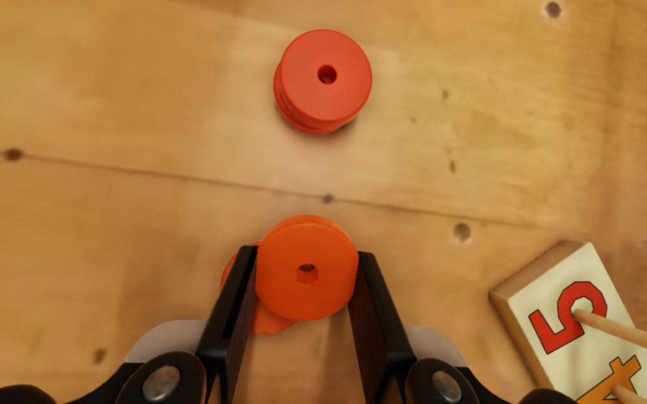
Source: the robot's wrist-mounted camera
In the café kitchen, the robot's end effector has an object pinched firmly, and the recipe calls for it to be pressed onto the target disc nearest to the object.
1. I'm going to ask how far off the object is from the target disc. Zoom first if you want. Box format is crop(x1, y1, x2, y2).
crop(130, 100, 410, 380)
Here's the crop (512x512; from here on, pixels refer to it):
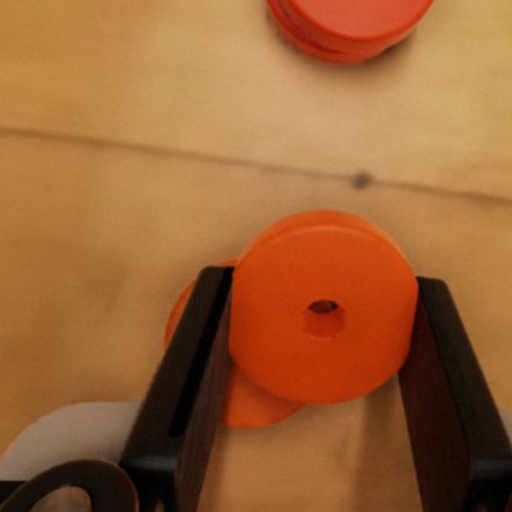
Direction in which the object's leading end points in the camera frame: [-0.09, -0.23, 0.97]
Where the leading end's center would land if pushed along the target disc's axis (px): [319, 283]

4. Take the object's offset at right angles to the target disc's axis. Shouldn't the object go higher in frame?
No

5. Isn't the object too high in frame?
Yes
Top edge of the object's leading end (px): [323, 208]
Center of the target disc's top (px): [251, 343]
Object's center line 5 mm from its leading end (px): [323, 308]
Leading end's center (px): [322, 295]

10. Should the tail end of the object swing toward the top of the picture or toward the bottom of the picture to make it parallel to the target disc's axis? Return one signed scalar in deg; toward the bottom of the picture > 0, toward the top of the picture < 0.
-15

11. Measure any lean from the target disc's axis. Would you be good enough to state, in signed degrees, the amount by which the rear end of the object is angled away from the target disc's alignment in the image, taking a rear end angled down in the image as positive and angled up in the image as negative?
+15°
